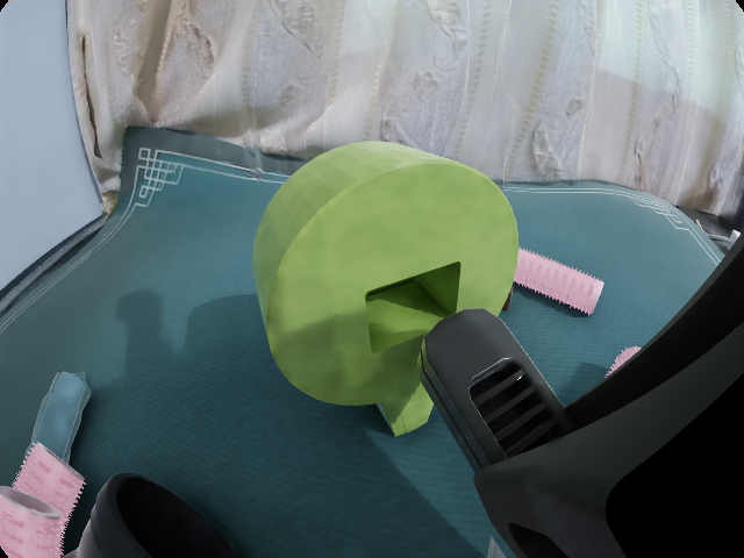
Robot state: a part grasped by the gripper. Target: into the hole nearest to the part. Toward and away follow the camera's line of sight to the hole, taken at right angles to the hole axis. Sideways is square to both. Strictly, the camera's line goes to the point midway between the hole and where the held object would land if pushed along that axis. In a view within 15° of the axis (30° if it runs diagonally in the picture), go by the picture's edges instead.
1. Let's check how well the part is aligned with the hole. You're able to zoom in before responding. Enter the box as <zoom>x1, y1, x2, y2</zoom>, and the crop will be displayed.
<zoom>270, 150, 560, 440</zoom>
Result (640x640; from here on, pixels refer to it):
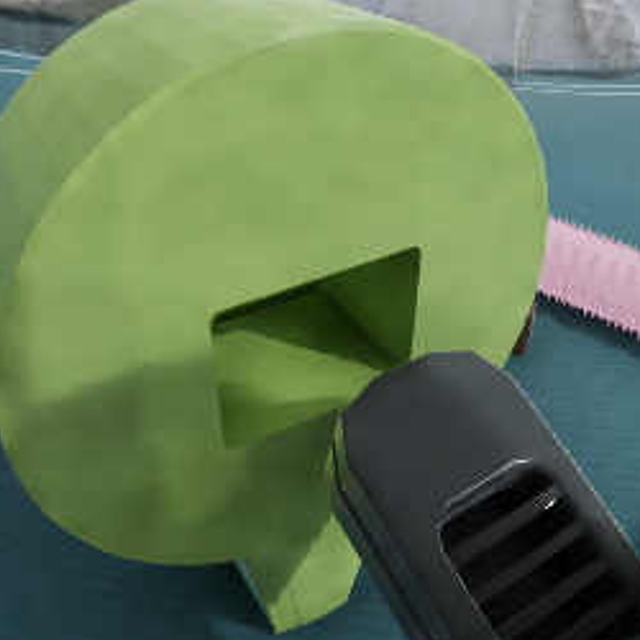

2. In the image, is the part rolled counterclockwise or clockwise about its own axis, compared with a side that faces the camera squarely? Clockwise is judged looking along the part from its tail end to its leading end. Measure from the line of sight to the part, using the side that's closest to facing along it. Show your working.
Across its leading end, its midline runs from [333, 422] to [436, 371]
Square to the camera, that would run from [334, 431] to [438, 359]
So it's rolled about 25° clockwise
Final answer: Clockwise

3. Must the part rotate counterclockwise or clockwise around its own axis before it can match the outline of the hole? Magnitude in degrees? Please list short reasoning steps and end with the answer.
Across its leading end, its midline runs from [333, 422] to [436, 371]
Matched to the hole, that would run from [333, 419] to [435, 373]
So it's rolled about 4° counterclockwise
Final answer: 4° clockwise

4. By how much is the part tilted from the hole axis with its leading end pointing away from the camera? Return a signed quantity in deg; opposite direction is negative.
-16

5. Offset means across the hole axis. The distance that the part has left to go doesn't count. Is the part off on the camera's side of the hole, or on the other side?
the other side

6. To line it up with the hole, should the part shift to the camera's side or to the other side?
the camera's side

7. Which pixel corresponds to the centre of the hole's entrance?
[323, 350]

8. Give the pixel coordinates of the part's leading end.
[386, 396]

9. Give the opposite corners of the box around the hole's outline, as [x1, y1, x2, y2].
[209, 243, 422, 452]

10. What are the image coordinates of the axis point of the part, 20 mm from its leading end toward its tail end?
[484, 544]

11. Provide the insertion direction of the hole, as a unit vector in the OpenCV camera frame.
[-0.41, -0.49, 0.77]

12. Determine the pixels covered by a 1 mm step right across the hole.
8.8

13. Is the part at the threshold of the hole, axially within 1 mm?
No

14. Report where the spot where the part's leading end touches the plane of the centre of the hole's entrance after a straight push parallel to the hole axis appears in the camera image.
[353, 361]

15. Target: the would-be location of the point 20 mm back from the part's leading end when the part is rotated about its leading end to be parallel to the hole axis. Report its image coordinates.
[499, 517]
